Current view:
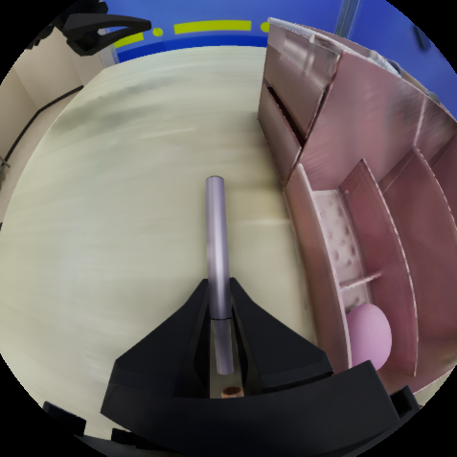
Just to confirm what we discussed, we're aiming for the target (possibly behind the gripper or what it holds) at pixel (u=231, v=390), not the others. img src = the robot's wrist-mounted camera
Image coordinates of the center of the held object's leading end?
(225, 371)

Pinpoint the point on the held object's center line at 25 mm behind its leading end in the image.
(222, 336)

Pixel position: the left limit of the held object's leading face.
(217, 371)

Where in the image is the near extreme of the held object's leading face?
(226, 374)

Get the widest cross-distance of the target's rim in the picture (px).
18

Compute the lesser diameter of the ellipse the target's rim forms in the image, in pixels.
8

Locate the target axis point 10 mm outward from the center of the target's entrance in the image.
(229, 377)

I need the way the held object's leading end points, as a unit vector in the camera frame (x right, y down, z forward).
[0.07, 0.94, -0.34]

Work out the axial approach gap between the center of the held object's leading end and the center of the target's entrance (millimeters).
14

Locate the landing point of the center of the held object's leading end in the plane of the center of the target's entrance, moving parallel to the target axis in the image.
(228, 388)

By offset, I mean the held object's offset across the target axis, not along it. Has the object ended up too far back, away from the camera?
Yes

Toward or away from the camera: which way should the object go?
Toward the camera

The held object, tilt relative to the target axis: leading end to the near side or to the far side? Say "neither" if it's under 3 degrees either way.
Far side

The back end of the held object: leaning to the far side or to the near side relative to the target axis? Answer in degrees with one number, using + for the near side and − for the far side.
4

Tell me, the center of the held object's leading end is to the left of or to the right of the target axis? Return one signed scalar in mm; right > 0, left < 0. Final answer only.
-2

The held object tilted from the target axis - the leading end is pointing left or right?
Left

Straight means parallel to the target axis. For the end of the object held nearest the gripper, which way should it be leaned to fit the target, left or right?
left
